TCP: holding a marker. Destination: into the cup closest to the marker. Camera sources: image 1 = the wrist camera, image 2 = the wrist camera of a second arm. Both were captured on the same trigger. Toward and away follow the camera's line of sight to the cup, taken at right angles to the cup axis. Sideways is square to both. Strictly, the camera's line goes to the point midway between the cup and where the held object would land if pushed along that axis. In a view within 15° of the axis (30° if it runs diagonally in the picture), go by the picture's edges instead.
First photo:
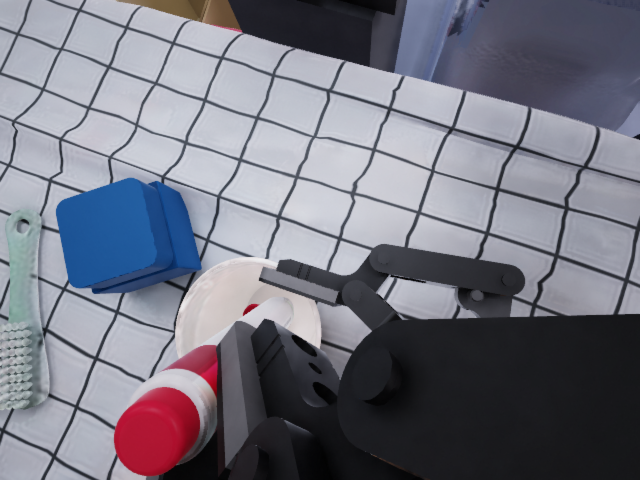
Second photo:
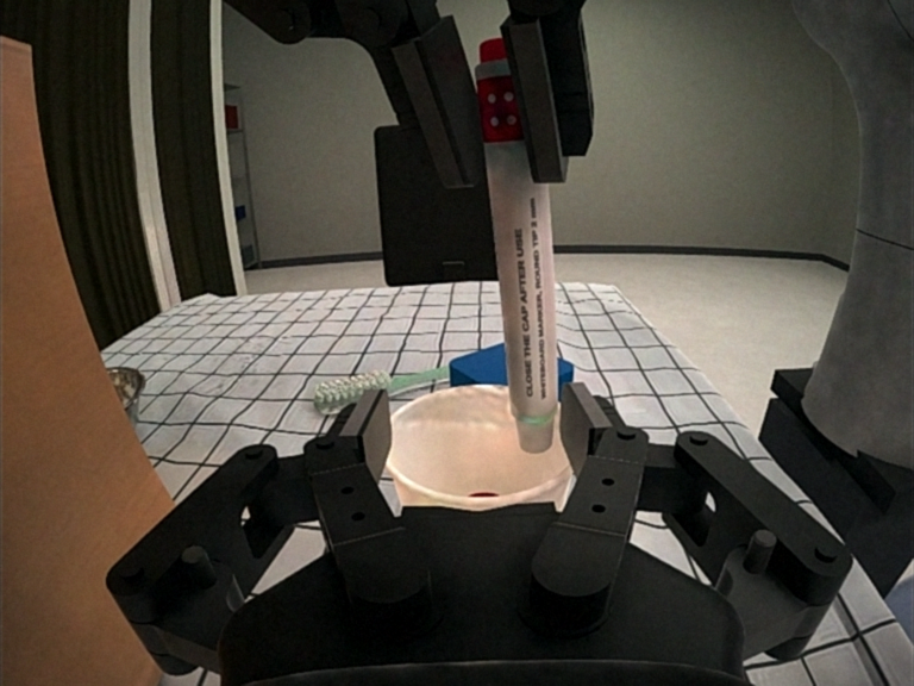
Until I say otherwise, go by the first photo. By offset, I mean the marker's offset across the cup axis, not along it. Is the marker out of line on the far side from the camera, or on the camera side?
On the camera side, 22.4 mm.
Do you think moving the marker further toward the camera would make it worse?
Yes
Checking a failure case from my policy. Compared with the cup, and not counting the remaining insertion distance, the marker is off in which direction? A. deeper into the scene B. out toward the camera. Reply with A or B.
B
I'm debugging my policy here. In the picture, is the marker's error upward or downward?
Upward
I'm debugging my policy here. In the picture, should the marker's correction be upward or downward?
Downward
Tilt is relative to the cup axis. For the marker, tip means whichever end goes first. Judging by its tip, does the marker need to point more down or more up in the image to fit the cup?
down
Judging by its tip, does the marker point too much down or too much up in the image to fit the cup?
up
